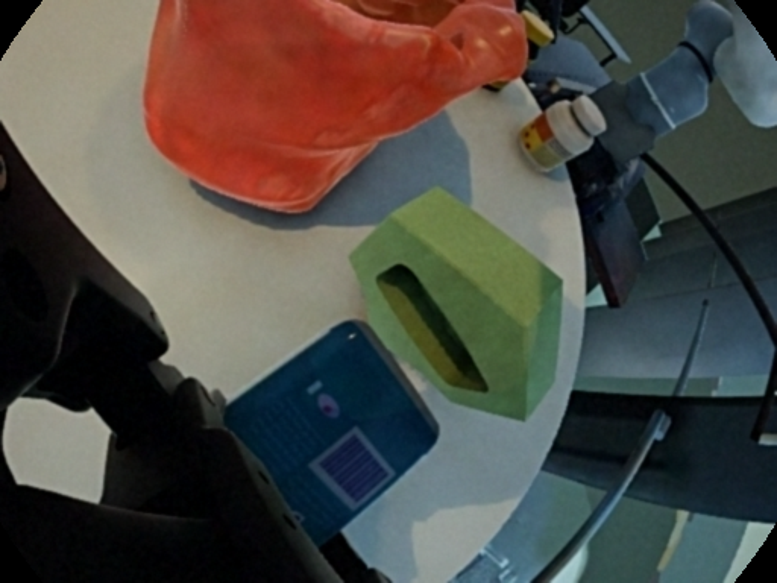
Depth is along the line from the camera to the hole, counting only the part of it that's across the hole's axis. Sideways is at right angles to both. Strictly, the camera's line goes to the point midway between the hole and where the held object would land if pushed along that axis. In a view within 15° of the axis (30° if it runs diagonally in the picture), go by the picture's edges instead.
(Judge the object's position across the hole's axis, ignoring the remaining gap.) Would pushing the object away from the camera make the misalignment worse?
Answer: No
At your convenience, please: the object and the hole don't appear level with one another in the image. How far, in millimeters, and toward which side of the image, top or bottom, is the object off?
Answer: Toward the bottom, 3 mm
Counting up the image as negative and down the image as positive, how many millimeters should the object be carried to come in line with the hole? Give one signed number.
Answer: -3 mm
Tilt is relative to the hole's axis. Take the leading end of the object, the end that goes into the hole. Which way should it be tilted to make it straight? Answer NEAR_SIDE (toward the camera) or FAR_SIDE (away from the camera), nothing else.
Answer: NEAR_SIDE
